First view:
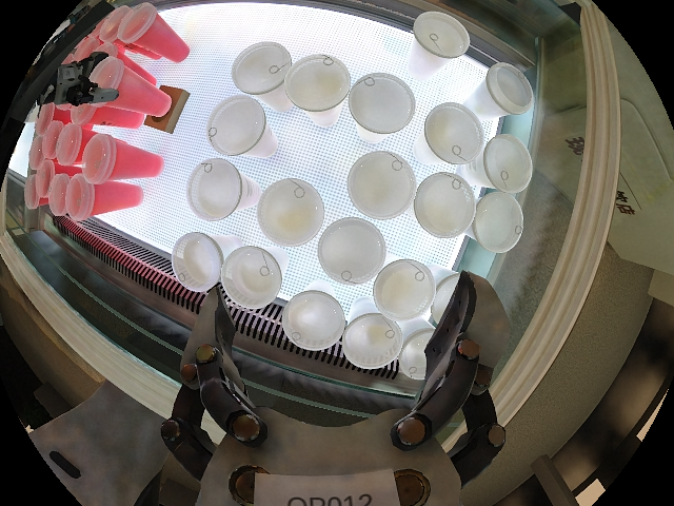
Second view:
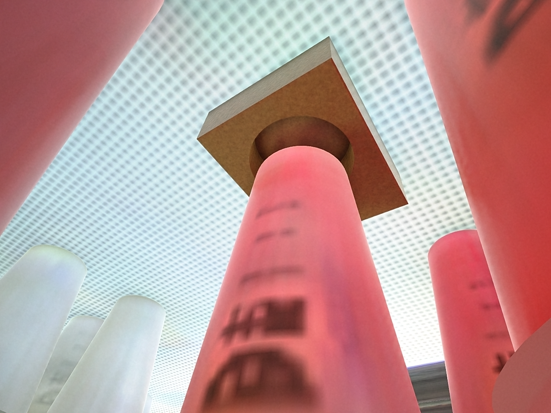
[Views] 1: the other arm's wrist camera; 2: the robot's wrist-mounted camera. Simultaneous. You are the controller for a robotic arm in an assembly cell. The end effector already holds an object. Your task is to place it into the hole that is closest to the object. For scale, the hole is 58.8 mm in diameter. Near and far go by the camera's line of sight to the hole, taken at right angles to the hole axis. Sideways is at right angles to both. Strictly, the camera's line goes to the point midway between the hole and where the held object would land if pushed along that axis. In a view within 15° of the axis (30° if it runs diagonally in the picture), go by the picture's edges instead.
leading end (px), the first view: (163, 106)
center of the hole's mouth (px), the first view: (160, 110)
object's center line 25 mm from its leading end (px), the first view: (156, 103)
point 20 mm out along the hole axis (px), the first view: (155, 108)
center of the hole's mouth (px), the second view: (300, 163)
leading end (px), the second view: (301, 182)
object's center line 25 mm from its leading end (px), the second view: (301, 212)
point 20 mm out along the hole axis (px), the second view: (300, 185)
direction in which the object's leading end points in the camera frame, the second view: [0.06, -0.67, 0.74]
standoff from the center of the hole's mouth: 2.9 mm
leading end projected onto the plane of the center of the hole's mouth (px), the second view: (301, 179)
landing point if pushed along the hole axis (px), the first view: (163, 106)
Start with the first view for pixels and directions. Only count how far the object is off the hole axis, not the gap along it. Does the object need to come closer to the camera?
No.
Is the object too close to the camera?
Yes.
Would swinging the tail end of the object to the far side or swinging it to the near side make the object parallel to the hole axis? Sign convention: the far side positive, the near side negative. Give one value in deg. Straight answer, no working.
-1
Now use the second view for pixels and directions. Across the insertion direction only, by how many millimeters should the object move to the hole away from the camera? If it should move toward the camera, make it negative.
-12.0 mm
